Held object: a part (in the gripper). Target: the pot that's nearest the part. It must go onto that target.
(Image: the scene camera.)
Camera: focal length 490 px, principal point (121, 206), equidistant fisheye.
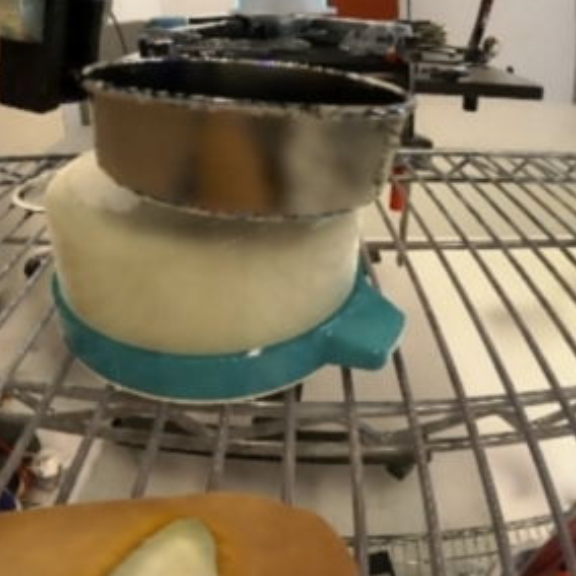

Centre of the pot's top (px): (201, 160)
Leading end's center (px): (241, 165)
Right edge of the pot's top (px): (347, 154)
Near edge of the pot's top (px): (197, 225)
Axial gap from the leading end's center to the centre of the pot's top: 7.4 mm
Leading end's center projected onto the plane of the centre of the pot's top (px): (241, 188)

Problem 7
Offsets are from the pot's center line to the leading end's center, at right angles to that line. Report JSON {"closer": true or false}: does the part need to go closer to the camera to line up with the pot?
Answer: {"closer": false}

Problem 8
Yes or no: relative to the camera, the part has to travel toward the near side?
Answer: No

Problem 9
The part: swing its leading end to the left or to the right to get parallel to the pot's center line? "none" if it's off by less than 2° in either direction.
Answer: Right

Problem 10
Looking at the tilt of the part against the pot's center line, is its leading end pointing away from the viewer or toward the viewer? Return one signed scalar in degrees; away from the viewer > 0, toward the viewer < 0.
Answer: -1
